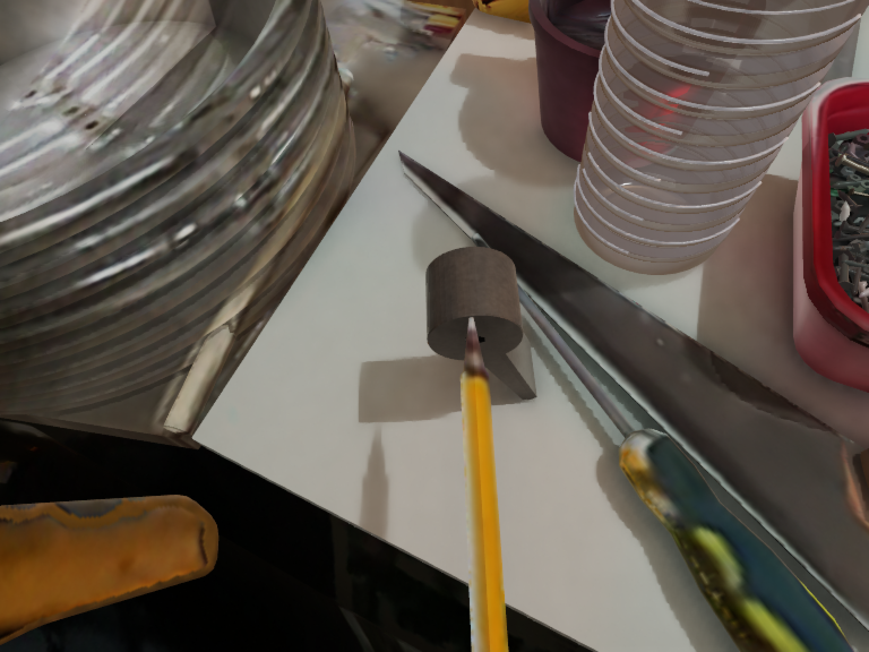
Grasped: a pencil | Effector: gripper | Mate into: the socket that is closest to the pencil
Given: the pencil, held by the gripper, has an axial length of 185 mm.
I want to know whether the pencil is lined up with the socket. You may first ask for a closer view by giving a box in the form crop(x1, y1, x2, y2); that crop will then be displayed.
crop(380, 250, 540, 410)
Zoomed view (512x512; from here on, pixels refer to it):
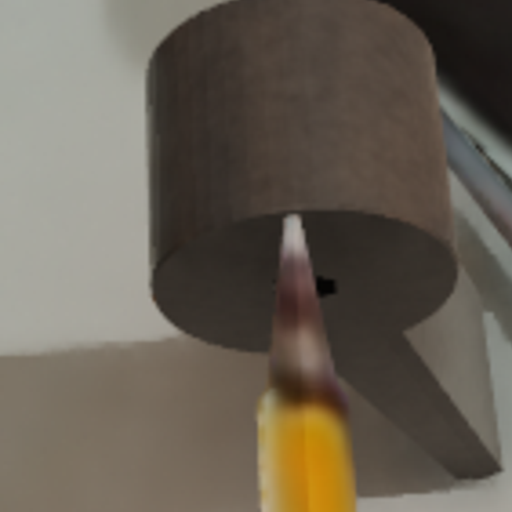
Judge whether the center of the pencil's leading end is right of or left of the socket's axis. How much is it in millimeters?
0.9 mm left
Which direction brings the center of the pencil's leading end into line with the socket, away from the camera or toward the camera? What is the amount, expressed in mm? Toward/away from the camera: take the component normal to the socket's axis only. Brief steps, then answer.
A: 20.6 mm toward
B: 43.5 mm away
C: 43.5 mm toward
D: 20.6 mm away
Leading end at (292, 218), socket at (304, 287)
Gap along the axis ≈ 1.8 mm
Pushed straight in, it lands at (291, 205)
Its miss has a component of 82.8 px toward the camera
Scale that way ≈ 4.02 px/mm
Offset = 82.8 / 4.02 = 20.6 mm
Answer: D
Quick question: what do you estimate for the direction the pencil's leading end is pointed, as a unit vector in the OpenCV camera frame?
[-0.02, -0.87, 0.50]
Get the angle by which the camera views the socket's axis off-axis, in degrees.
62
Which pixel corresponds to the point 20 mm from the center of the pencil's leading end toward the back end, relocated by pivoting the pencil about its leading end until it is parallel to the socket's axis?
(303, 373)
